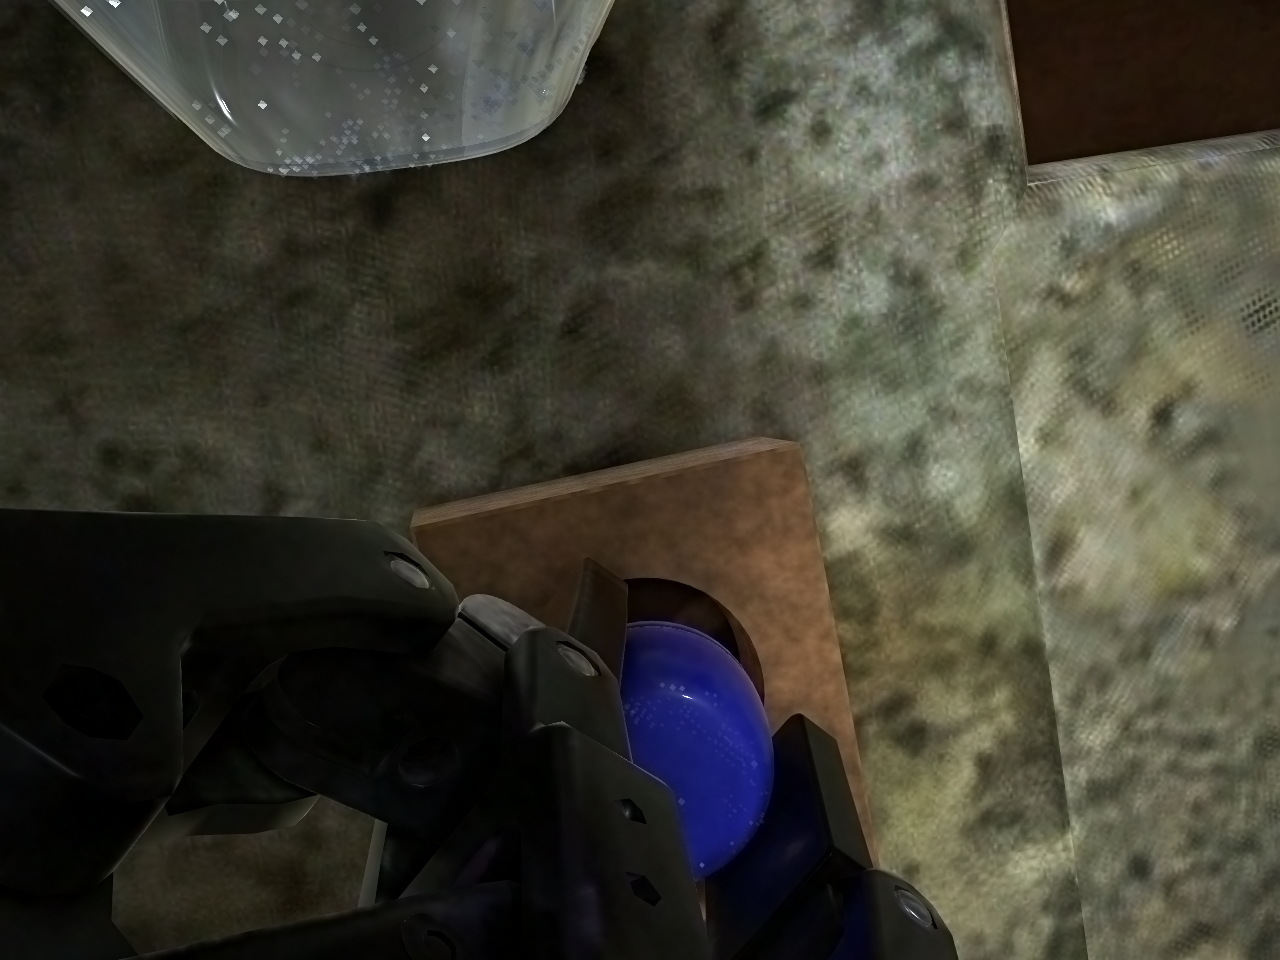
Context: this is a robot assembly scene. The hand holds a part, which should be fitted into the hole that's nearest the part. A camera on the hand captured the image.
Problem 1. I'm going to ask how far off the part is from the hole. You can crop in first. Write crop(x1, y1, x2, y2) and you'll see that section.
crop(470, 530, 870, 930)
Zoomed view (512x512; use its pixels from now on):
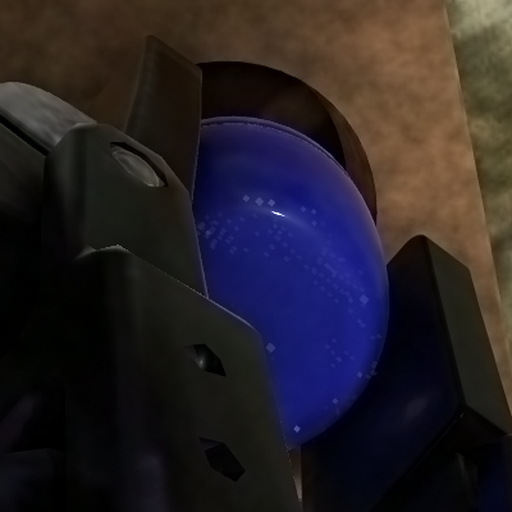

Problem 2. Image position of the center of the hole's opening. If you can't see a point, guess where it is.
(221, 220)

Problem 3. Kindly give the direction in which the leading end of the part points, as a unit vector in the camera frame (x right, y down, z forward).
[0.01, -0.21, 0.98]

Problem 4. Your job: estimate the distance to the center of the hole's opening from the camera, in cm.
17.6 cm

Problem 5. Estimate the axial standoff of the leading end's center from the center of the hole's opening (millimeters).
7.4 mm

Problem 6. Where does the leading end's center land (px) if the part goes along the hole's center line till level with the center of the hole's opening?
(221, 220)

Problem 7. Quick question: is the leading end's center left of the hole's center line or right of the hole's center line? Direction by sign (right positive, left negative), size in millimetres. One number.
0.0

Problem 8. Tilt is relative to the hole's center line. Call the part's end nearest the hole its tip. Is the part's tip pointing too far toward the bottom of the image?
No

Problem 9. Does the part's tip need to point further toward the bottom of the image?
Yes

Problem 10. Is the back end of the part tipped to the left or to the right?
left

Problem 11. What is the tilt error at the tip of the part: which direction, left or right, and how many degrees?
Right, 9.5°
